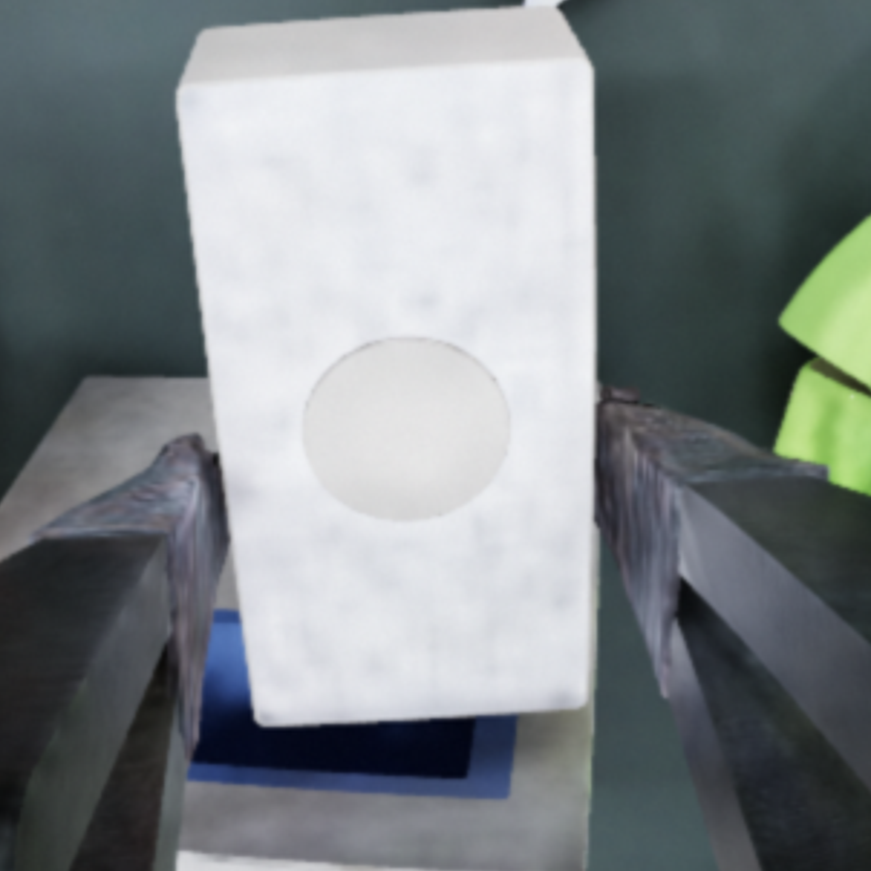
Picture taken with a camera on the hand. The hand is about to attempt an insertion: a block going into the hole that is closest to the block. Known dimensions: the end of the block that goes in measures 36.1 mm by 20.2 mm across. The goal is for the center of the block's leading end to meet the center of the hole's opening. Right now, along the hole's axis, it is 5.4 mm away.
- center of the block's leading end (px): x=419, y=662
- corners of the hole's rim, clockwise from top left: x=156, y=619, x=487, y=634, x=467, y=779, x=96, y=754
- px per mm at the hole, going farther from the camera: 5.4
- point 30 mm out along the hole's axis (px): x=274, y=477
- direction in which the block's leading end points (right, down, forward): [0.08, 0.90, 0.42]
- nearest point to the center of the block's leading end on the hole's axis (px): x=294, y=658
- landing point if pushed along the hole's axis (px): x=421, y=699

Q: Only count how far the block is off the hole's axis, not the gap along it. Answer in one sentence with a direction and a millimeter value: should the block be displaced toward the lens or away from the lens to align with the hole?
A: It should be displaced 2.8 mm away from the lens.

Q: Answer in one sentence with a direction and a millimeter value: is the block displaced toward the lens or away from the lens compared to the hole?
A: It is displaced 2.8 mm toward the lens.

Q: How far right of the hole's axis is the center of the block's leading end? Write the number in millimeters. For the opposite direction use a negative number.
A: 14.1

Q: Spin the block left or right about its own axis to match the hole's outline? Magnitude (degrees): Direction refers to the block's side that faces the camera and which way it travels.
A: left, 9 degrees

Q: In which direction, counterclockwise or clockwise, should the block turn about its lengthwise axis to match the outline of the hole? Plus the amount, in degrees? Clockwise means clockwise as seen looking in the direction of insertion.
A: clockwise, 9 degrees

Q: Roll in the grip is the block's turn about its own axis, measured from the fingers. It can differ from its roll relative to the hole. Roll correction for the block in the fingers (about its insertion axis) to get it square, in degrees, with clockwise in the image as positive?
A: -2°

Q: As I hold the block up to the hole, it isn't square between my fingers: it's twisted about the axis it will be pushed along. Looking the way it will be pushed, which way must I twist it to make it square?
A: Counterclockwise

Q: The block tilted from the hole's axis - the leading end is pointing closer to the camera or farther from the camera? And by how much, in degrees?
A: 0 degrees
